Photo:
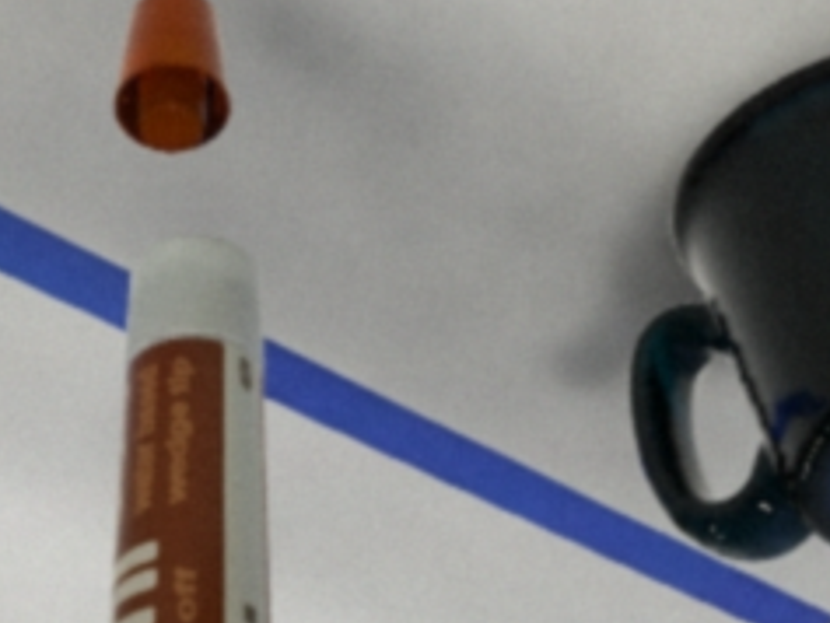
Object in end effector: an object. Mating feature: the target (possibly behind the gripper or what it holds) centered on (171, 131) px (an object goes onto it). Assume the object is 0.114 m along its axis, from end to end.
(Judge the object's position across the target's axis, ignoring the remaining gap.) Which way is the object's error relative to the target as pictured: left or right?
Right

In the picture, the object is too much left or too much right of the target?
Too much right

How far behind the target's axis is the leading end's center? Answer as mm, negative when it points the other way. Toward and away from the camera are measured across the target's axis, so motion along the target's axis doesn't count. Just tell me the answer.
-2

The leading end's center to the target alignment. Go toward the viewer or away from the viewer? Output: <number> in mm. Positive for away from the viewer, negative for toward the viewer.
2

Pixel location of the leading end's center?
[195, 279]

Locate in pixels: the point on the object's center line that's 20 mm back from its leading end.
[193, 399]

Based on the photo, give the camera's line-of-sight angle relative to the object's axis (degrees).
47

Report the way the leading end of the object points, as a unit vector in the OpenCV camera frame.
[0.04, -0.69, 0.72]

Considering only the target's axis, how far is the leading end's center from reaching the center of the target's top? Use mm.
33 mm

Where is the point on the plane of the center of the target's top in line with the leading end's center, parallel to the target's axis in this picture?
[195, 120]

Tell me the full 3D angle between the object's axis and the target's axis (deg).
1
